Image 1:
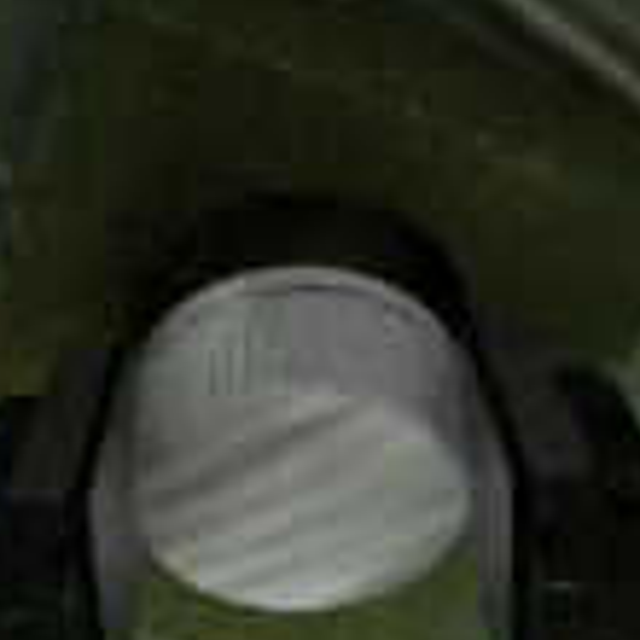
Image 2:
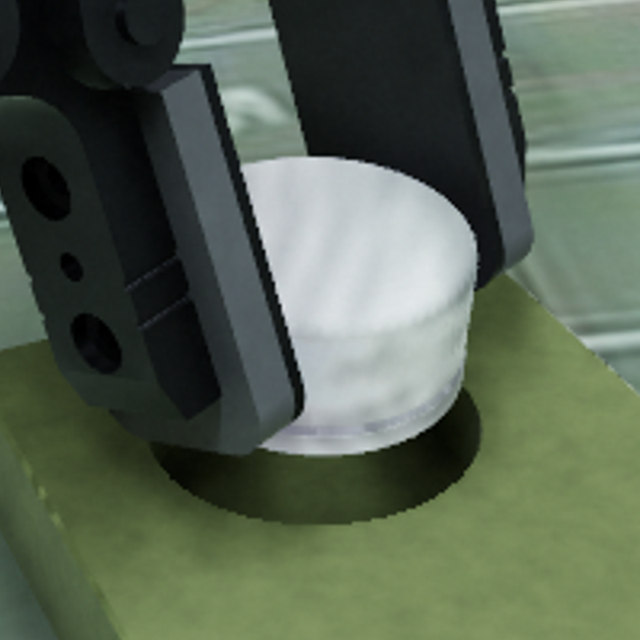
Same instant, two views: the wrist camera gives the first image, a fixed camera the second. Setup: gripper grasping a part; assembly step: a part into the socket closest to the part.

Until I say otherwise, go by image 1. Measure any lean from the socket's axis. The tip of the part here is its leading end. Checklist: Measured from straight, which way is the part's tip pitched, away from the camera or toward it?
The tip is pitched 5° toward the camera.
